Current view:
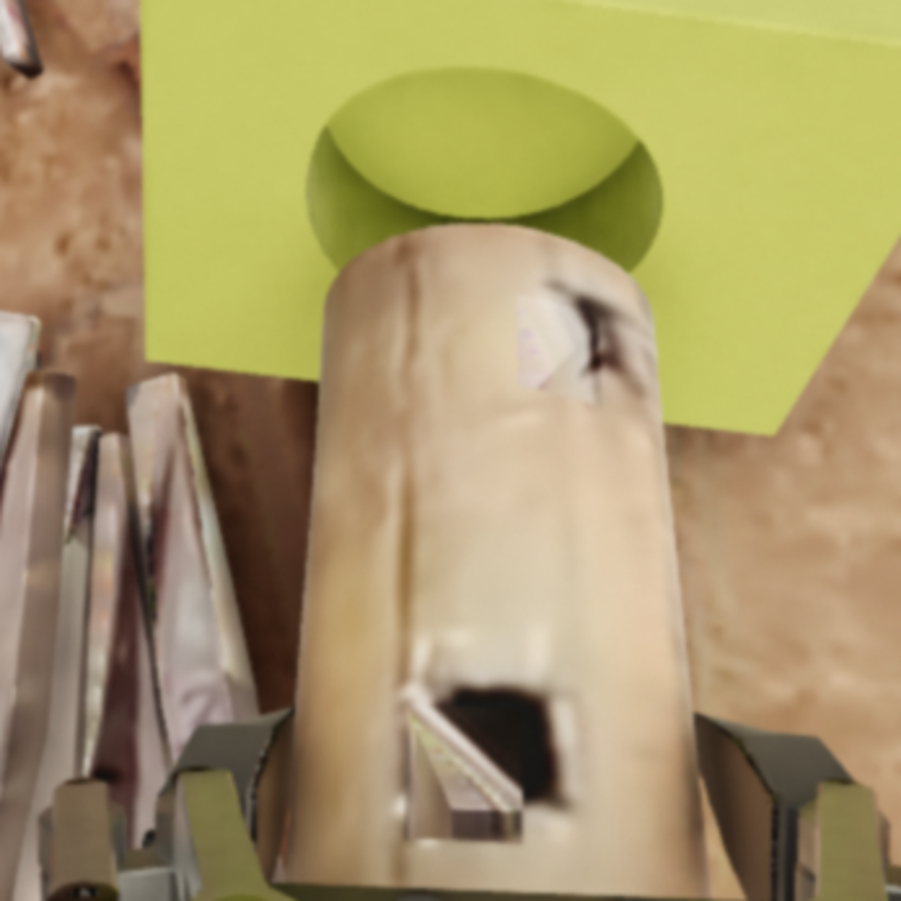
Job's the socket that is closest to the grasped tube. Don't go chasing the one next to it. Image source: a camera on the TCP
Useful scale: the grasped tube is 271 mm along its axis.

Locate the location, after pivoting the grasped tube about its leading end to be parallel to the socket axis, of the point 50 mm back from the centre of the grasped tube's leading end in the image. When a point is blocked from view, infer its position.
[476, 550]
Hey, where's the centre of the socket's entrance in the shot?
[474, 210]
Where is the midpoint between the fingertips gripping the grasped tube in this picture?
[494, 723]
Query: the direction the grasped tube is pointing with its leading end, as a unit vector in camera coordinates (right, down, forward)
[0.04, -0.83, 0.55]
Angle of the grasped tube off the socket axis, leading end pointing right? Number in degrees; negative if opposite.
-1.0
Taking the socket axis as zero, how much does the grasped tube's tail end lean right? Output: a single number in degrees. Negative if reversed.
1.0
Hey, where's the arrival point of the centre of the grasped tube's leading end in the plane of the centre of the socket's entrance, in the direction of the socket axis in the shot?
[480, 304]
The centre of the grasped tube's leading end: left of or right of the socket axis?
right
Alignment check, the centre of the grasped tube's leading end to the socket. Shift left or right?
left
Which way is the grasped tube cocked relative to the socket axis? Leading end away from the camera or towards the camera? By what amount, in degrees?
towards, 3.8 degrees
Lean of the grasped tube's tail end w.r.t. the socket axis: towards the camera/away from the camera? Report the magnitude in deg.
away, 3.8 degrees
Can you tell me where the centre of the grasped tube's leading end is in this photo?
[480, 323]
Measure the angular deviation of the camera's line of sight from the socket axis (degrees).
46.3 degrees
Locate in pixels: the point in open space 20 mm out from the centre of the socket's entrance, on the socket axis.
[472, 295]
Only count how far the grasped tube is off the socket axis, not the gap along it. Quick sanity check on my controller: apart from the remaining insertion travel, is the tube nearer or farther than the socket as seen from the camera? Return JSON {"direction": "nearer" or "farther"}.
{"direction": "farther"}
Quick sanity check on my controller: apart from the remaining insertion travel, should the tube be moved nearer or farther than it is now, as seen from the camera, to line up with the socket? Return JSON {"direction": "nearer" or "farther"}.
{"direction": "nearer"}
